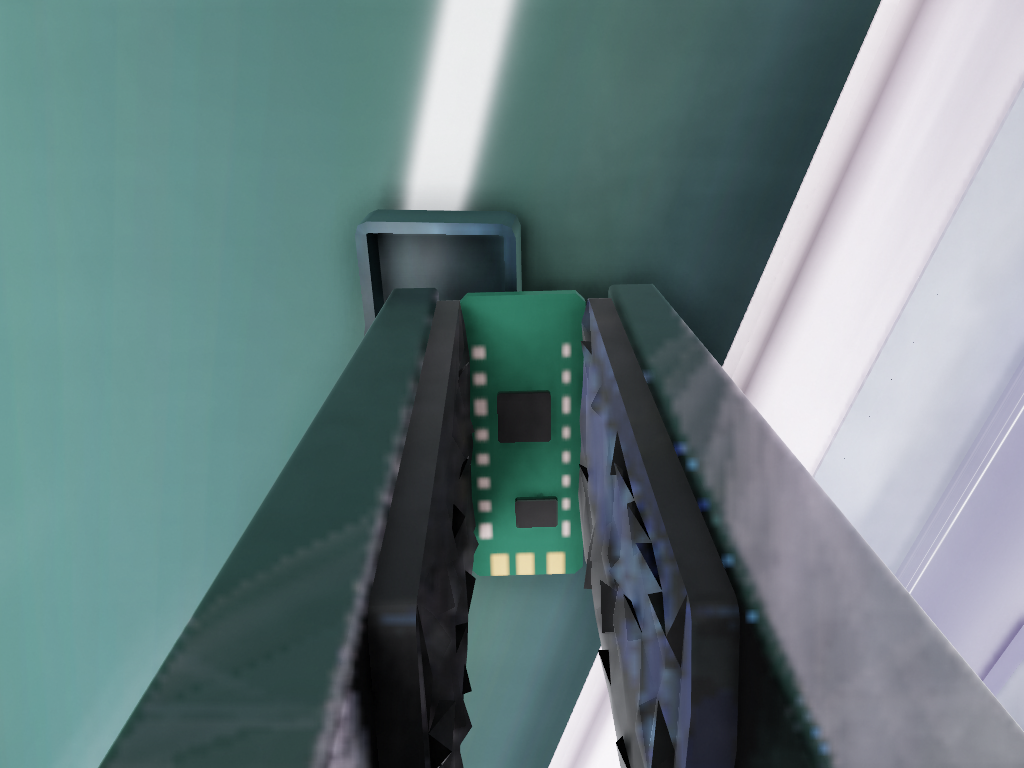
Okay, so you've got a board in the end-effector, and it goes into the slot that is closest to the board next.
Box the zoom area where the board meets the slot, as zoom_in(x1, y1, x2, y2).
zoom_in(250, 140, 830, 720)
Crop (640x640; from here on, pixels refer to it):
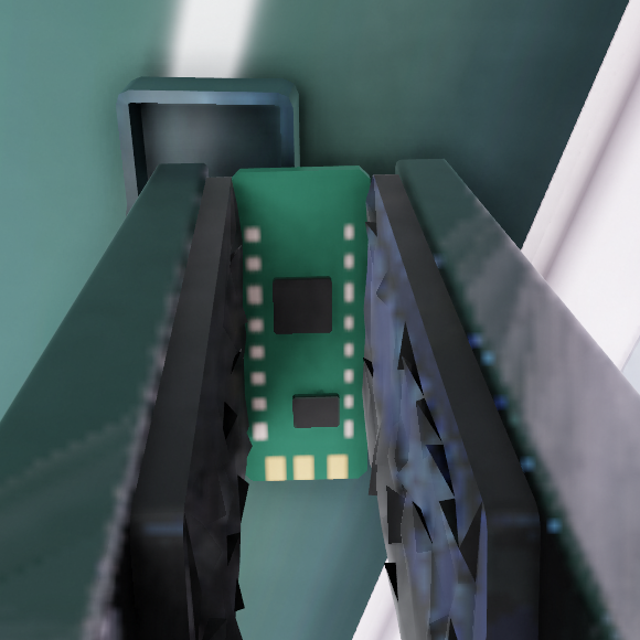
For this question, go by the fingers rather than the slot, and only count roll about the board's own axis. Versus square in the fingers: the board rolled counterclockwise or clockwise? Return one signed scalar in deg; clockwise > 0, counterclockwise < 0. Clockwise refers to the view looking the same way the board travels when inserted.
0
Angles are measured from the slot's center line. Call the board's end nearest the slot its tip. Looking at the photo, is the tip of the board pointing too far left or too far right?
It's pointing too far left.
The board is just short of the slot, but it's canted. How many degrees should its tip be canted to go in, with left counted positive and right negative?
-6°
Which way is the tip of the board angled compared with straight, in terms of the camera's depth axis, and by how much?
Away from the camera, 9°
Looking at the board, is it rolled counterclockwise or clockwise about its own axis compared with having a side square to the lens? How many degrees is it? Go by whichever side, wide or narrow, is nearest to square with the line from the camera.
clockwise, 2 degrees
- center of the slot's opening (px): [214, 266]
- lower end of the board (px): [302, 329]
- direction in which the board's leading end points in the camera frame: [-0.01, -0.38, 0.93]
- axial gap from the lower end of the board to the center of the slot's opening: 7 mm
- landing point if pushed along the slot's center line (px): [311, 290]
